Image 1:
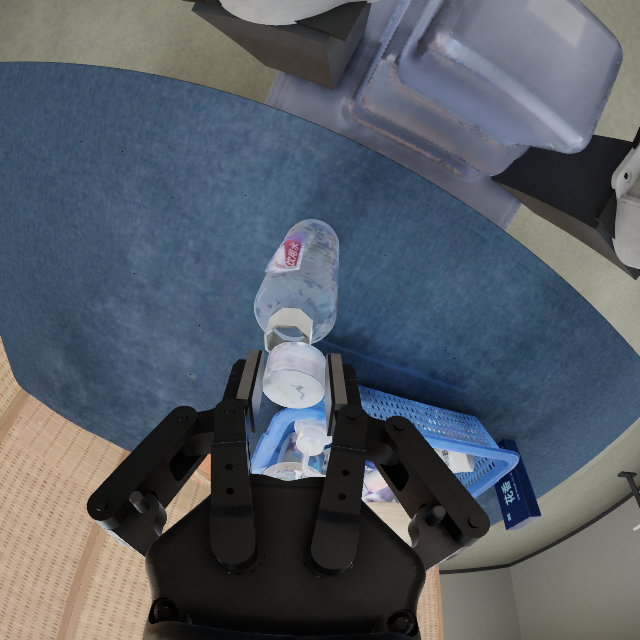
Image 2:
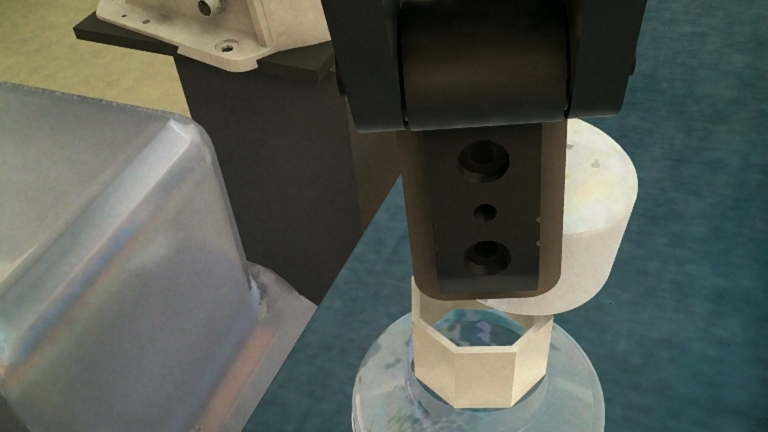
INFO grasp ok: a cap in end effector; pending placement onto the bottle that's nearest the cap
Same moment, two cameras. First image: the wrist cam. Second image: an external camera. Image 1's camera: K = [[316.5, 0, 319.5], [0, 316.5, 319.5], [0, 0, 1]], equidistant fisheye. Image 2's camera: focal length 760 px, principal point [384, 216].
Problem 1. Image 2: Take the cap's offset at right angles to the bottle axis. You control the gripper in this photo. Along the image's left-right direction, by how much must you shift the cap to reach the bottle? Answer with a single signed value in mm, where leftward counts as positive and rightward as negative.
+7 mm
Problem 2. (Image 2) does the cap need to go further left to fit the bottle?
yes
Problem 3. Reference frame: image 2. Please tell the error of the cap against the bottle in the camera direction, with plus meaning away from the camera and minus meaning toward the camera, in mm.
+8 mm
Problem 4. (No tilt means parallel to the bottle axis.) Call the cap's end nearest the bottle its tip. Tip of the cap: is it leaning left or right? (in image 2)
Left.
